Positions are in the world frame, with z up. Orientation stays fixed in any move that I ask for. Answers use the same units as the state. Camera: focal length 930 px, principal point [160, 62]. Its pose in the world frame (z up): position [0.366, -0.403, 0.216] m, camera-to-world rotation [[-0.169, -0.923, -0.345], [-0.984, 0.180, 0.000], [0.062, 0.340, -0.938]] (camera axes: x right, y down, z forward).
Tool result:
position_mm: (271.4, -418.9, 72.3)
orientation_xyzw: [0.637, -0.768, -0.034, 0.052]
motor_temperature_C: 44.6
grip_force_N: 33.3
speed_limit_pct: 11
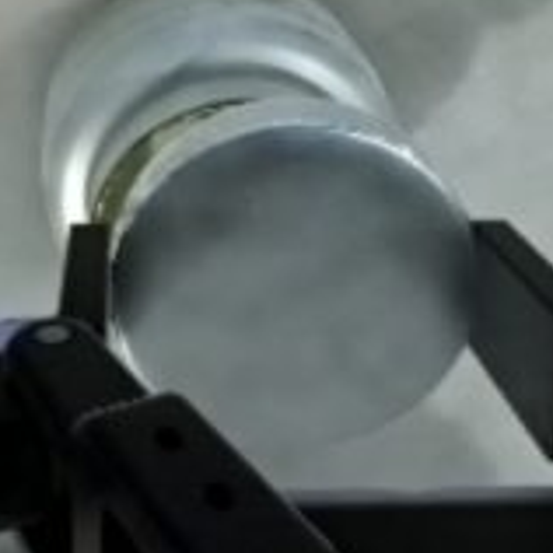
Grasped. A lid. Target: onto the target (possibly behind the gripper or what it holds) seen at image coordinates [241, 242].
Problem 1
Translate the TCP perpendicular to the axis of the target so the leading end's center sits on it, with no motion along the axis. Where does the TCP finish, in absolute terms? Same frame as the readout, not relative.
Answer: (271.0, -412.0, 72.3)
